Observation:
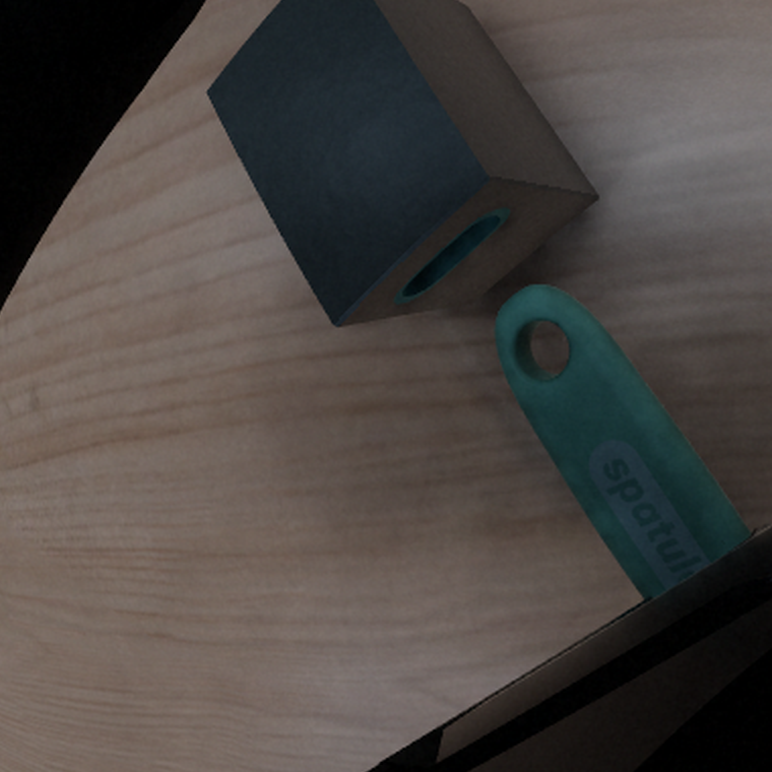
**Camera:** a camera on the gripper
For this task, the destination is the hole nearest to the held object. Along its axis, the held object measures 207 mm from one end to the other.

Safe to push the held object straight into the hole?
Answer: No. Move the held object 4.4 mm left and 4.4 mm away from the camera. Then slide it straight in.
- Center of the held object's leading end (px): x=515, y=294
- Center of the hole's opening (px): x=450, y=257
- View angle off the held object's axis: 77.5°
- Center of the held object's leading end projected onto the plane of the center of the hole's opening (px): x=472, y=229
